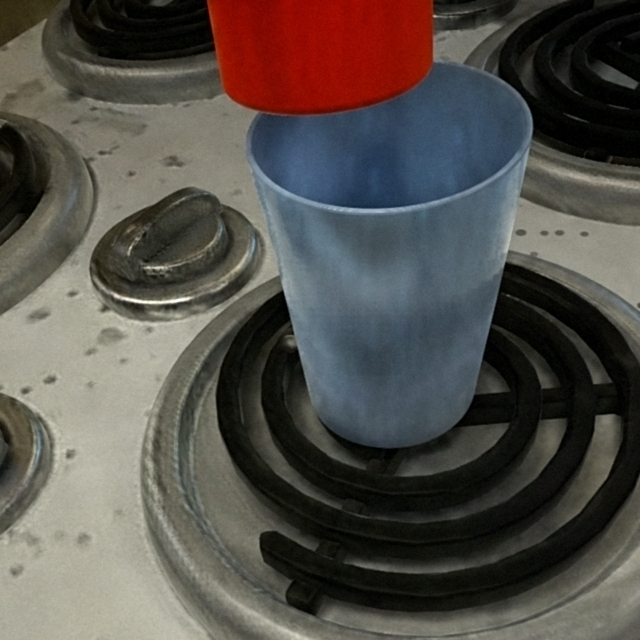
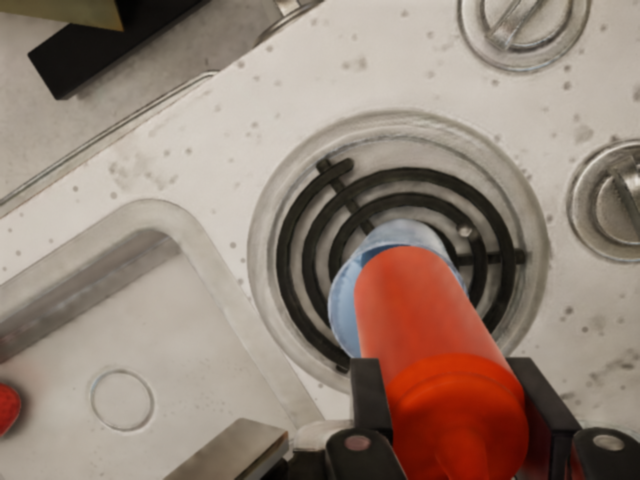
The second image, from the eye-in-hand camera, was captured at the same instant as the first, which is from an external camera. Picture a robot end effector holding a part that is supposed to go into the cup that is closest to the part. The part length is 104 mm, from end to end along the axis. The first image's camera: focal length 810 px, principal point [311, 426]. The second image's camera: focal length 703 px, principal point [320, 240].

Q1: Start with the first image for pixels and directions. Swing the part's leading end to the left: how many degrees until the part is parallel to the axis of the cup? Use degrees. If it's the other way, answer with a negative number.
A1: -1
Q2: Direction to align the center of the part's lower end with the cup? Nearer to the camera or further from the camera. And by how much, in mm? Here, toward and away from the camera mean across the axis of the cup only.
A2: further, 1.8 mm
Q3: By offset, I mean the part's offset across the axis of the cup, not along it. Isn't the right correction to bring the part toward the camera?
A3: No
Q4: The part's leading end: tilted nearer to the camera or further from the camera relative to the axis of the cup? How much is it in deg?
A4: nearer, 9 deg
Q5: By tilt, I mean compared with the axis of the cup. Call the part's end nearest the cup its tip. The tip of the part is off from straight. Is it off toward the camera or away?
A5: toward
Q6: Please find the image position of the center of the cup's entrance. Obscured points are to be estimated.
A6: [387, 127]
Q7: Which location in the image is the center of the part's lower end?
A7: [327, 78]
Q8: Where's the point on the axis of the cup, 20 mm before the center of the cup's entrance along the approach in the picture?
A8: [380, 5]
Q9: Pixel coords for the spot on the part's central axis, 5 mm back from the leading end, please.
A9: [324, 45]
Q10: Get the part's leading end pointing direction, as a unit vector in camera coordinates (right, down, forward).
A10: [0.11, 0.75, 0.66]
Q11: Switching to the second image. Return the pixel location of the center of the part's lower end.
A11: [404, 293]
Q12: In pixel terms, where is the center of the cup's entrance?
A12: [397, 310]
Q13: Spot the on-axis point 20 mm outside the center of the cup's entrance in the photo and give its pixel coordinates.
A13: [396, 329]
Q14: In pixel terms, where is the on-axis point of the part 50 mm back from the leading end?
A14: [428, 362]
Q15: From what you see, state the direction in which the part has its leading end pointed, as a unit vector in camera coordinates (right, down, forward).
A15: [-0.01, -0.27, 0.96]
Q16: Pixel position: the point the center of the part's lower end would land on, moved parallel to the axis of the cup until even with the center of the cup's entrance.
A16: [404, 285]
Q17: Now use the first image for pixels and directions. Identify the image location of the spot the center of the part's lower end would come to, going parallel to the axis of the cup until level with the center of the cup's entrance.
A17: [334, 139]
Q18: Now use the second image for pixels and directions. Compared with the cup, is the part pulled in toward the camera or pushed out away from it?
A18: Pulled in
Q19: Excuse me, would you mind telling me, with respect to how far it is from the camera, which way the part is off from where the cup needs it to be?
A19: Too near the camera
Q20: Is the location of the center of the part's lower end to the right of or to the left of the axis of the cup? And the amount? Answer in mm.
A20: right, 2.0 mm
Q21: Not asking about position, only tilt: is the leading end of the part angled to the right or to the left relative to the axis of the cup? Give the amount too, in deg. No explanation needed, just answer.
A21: left, 8 deg
